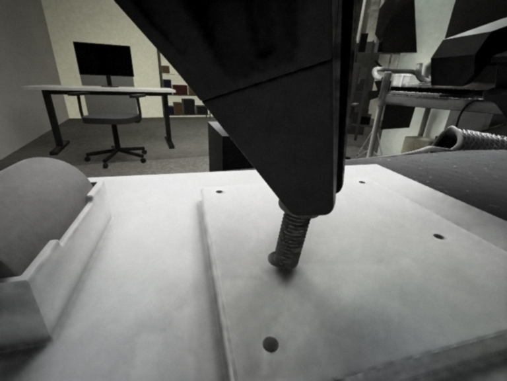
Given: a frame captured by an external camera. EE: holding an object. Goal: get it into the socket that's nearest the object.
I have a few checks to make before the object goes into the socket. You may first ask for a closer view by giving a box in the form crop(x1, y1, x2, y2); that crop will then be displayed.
crop(230, 210, 340, 320)
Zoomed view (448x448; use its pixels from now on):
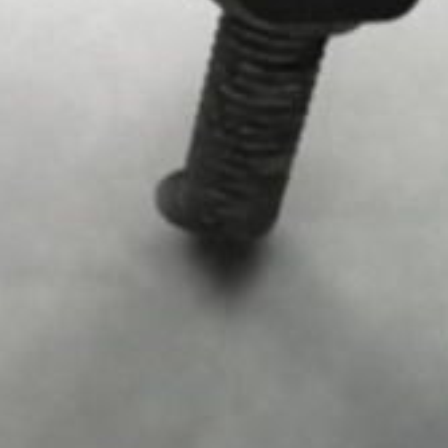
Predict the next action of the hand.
Swing the object's top 7° left, pivoting on its leading end. Move the object 1.7 mm left and 3.5 mm away from the camera. Then push it straight in.
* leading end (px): (226, 209)
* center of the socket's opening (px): (207, 199)
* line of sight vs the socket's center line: 52°
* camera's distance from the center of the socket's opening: 9.2 cm
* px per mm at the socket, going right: 11.8
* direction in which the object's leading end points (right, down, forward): [-0.15, 0.90, 0.42]
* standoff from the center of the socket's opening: 2.0 mm
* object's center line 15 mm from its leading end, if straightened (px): (243, 48)
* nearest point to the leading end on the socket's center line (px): (209, 180)
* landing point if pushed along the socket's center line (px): (224, 229)
